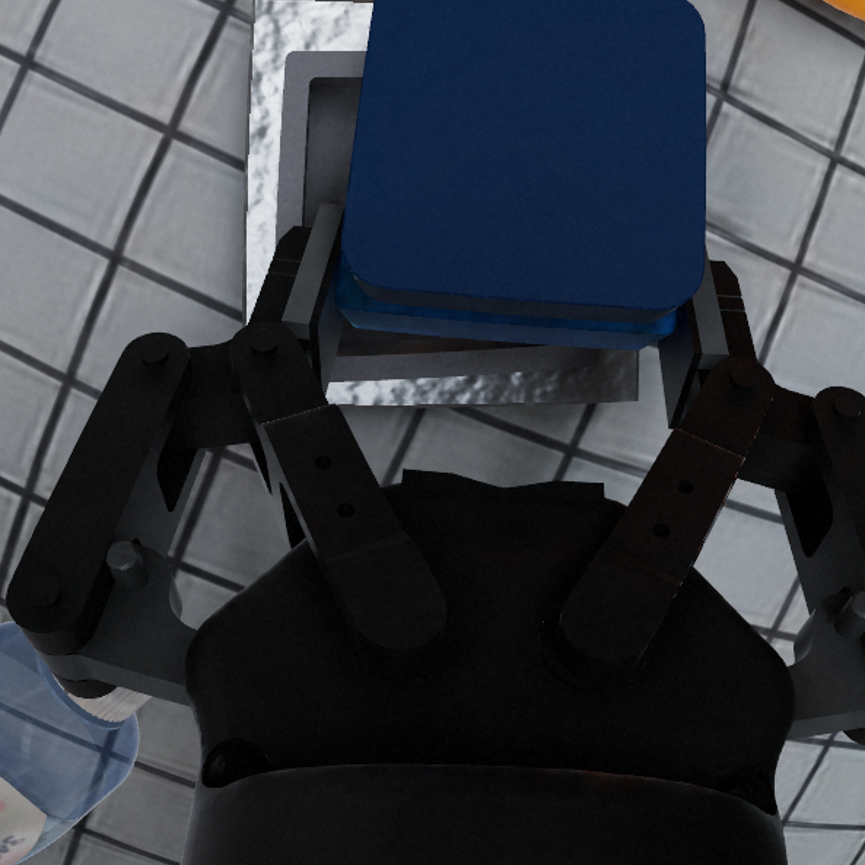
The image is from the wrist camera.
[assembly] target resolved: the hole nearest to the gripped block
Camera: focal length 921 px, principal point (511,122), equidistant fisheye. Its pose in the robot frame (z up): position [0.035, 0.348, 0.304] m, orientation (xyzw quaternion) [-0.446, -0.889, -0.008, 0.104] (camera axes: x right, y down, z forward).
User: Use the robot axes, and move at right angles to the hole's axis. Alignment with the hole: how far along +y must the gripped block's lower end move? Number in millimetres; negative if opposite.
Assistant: -10

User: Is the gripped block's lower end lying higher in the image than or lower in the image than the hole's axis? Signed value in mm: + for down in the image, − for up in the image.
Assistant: -4

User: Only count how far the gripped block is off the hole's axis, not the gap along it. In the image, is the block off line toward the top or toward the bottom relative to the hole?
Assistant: Toward the top
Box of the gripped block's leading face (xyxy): [350, 49, 664, 365]
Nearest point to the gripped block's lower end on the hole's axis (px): (449,218)
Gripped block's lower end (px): (515,201)
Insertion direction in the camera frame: [-0.19, 0.08, 0.98]

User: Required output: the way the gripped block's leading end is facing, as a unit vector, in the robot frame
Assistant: [0.14, 0.26, -0.96]
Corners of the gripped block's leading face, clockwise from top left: (398,49), (664,86), (642,365), (350,327)

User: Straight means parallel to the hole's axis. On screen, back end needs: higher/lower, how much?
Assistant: Lower, 15°

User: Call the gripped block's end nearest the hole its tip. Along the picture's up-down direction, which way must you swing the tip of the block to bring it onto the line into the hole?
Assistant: Upward
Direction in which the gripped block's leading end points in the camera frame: [-0.06, 0.34, 0.94]

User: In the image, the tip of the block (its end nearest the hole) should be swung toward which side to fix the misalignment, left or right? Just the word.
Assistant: left

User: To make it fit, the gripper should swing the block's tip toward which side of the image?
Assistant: Left
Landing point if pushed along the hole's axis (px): (498,201)

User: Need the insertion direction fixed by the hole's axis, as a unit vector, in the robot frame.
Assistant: [0.00, 0.00, -1.00]

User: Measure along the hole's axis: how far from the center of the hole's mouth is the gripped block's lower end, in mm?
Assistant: Can't tell exactly from nearly end-on: probably 0 to 24 mm. A look from the side would help.
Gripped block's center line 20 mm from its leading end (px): (521,177)

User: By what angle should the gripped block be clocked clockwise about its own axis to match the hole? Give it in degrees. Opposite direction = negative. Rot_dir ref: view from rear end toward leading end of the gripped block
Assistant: -8
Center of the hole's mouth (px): (438,216)
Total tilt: 17°
